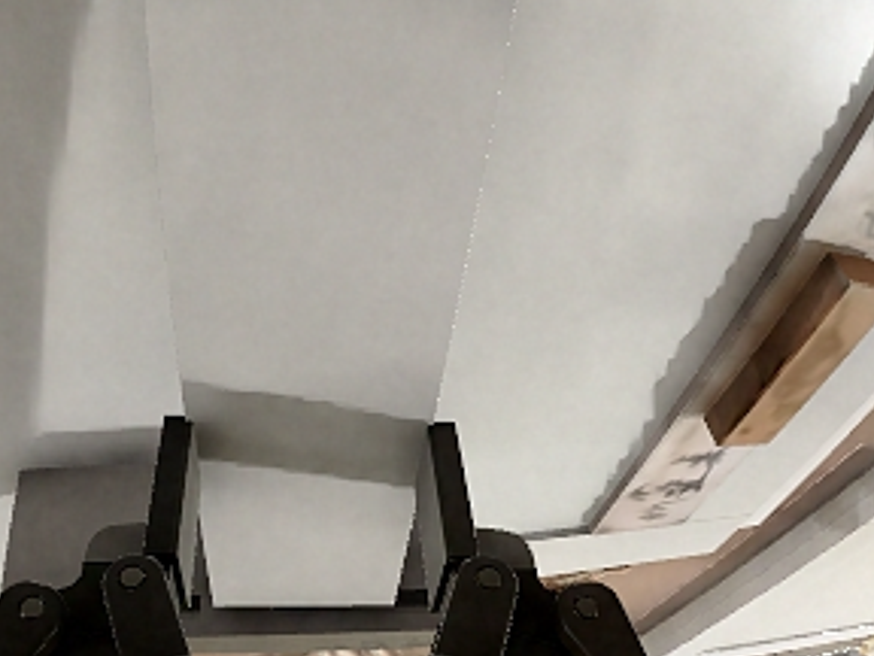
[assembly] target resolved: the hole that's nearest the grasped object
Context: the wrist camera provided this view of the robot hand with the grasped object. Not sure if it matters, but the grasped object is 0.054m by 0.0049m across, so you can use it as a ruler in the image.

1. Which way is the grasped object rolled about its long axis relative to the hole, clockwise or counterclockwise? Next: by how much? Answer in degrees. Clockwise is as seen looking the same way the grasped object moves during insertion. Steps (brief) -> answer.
Across its leading end, its midline runs from (214, 599) to (393, 598)
Matched to the hole, that would run from (214, 600) to (392, 597)
So it's rolled about 1° clockwise
=> 1° clockwise
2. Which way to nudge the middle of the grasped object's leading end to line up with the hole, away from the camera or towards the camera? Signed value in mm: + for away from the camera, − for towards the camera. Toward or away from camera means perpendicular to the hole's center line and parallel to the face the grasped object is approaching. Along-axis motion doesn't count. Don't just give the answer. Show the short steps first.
Leading end at (303, 598), hole at (360, 599)
Gap along the axis ≈ 4.0 mm
Pushed straight in, it lands at (303, 603)
Its miss has a component of 11.5 px towards the camera
Scale that way ≈ 3.03 px/mm
Offset = 11.5 / 3.03 = 3.8 mm
=> 3.8
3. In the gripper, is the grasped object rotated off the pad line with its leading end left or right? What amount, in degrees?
0°
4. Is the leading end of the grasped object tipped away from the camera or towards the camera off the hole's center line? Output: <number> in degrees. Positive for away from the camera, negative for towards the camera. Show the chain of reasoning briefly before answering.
Leading end at (303, 598)
50 mm back along its center line: (307, 489)
If it were straight, that would be at (306, 519)
The difference has a component of 31.0 px away from the camera
At about 3.61 px/mm, that's 31.0 / 3.61 = 8.6 mm
Its tail end leans asin(8.6 / 50) = 10° that way, so its leading end points towards the camera
=> -10
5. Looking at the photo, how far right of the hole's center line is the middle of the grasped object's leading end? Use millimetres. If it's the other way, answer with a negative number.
-17.1
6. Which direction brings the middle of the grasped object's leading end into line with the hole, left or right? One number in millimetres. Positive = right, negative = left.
17.1
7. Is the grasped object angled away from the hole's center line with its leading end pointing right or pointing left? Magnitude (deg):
1° right
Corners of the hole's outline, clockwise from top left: (271, 593), (447, 588), (449, 605), (271, 610)
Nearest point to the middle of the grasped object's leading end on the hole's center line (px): (361, 594)
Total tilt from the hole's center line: 10°
